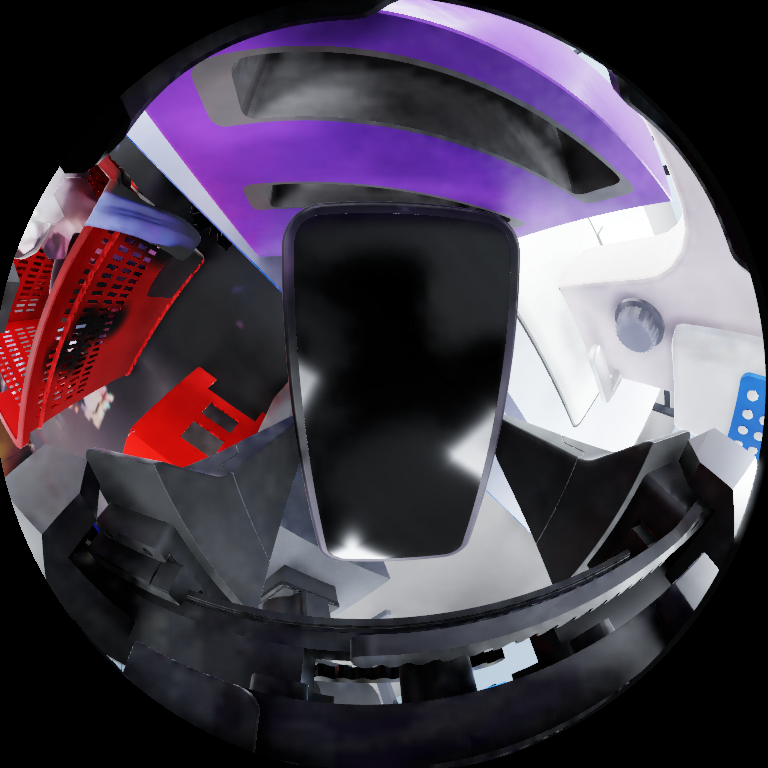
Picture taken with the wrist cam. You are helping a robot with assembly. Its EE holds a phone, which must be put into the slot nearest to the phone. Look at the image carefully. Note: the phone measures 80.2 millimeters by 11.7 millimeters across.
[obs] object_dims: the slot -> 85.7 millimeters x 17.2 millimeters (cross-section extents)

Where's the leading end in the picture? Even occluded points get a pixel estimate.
(405, 205)
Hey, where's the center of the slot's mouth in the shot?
(397, 202)
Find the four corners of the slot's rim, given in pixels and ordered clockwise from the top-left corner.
(263, 185), (514, 219), (488, 230), (271, 207)
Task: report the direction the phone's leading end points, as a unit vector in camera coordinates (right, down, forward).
[0.01, -0.94, -0.33]
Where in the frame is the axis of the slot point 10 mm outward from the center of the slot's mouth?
(397, 228)
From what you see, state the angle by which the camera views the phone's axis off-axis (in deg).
71
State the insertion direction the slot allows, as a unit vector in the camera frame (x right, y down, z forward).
[0.01, -0.98, -0.22]
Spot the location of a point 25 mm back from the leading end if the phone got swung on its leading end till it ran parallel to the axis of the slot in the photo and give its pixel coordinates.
(405, 275)
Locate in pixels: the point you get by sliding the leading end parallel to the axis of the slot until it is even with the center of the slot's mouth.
(405, 201)
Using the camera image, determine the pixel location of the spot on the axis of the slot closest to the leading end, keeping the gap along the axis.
(397, 206)
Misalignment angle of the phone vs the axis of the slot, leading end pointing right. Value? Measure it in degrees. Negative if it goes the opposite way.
0
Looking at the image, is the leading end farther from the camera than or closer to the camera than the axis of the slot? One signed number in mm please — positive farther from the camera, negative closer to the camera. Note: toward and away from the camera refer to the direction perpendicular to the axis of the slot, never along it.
-1.1
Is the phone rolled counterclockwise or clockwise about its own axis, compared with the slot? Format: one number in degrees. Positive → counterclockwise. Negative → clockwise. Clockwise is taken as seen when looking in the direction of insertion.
12
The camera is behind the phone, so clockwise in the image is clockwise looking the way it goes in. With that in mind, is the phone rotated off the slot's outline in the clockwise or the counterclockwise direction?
It's rotated off in the counterclockwise direction.
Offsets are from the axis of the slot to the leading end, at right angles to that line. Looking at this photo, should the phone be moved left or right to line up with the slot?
It should be moved left.
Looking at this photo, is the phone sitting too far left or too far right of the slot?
It's sitting too far right.
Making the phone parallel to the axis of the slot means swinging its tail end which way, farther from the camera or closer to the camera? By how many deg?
7° closer
